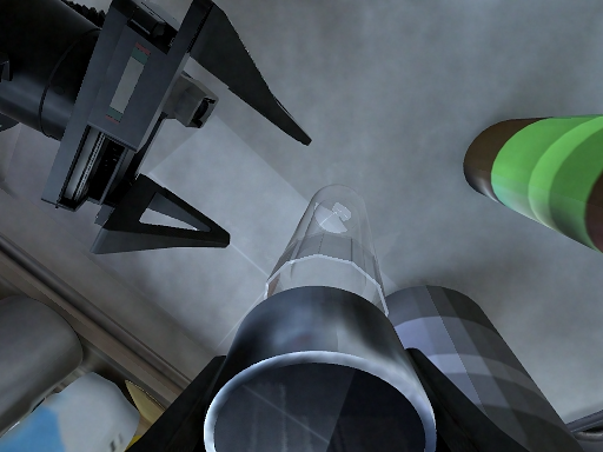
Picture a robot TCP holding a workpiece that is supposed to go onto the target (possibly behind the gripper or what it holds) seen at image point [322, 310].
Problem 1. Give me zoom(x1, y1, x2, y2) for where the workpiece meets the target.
zoom(170, 162, 460, 452)
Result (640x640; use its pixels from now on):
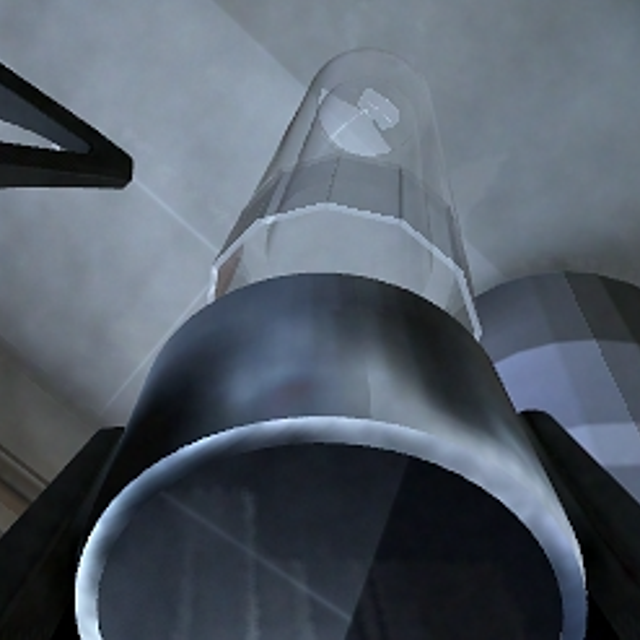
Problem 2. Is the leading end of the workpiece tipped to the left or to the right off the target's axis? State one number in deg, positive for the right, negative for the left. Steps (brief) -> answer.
Leading end at (321, 439)
30 mm back along its center line: (326, 623)
If it were straight, that would be at (292, 633)
The difference has a component of 31.6 px to the right
At about 7.91 px/mm, that's 31.6 / 7.91 = 4.0 mm
Its tail end leans asin(4.0 / 30) = 8° that way, so its leading end points to the left
=> -8
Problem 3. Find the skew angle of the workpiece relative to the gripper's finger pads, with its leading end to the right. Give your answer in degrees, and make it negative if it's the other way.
+1
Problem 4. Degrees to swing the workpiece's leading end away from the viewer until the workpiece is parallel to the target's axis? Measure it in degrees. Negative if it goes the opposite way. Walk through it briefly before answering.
If it were straight, the workpiece would be seen about 49° from end-on
It's seen about 44° from end-on
Its tail end leans 49 - 44 = 5° toward the viewer, so its leading end points away from the viewer
=> -5
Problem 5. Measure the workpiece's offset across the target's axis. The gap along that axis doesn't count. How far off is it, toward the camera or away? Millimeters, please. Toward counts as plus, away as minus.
-4.3 mm
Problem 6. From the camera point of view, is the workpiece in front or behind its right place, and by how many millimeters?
Behind, 4.3 mm
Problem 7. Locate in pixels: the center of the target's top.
(336, 328)
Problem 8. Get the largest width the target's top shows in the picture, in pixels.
276 px
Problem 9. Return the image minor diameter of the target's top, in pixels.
222 px
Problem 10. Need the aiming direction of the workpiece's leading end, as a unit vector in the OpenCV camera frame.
[0.04, -0.27, 0.96]
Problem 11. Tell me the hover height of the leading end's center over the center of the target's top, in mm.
24.9 mm
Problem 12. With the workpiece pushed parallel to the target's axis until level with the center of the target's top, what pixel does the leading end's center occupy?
(336, 344)
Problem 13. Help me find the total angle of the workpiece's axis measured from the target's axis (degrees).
10°
